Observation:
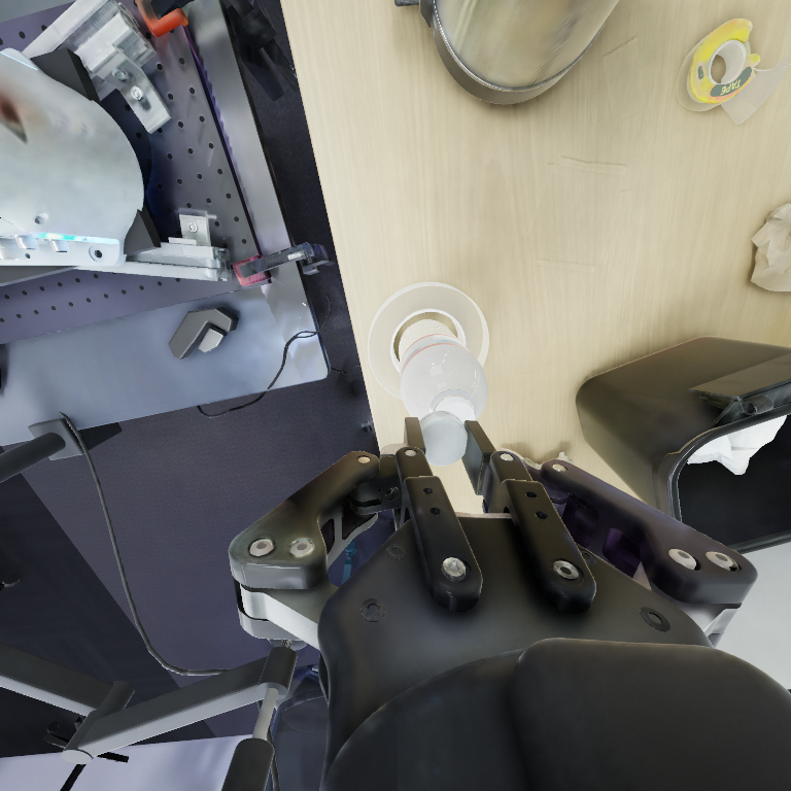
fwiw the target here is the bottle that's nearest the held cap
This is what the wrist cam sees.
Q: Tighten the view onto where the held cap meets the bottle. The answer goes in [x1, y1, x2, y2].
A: [370, 350, 510, 490]
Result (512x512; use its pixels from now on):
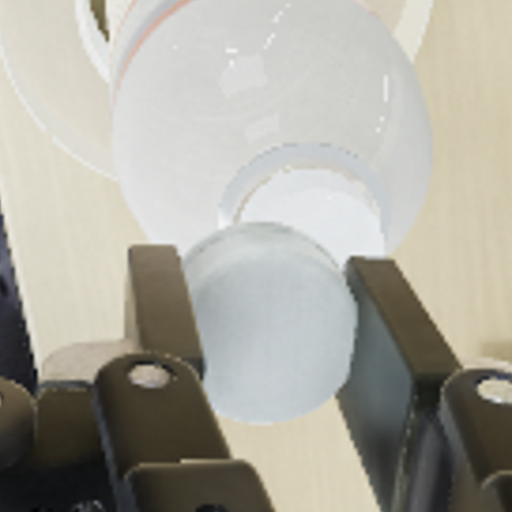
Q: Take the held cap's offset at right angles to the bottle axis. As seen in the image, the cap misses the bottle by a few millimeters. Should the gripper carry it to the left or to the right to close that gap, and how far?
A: To the right, 11 mm
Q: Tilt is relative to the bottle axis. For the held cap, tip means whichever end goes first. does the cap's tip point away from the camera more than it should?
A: yes
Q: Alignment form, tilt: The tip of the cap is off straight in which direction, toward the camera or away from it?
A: The tip is off straight by 6° away from the camera.
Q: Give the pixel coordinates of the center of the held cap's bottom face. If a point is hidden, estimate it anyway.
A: [255, 309]
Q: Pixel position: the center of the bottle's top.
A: [314, 253]
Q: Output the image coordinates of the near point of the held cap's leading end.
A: [226, 226]
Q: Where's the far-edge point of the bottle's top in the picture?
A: [333, 311]
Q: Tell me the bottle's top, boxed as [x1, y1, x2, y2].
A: [245, 189, 383, 314]
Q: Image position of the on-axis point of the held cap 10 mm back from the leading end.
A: [265, 336]
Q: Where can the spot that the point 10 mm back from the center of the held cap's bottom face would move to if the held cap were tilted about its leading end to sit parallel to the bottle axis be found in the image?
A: [264, 343]
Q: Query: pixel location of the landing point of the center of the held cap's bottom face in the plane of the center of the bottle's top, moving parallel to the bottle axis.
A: [244, 270]
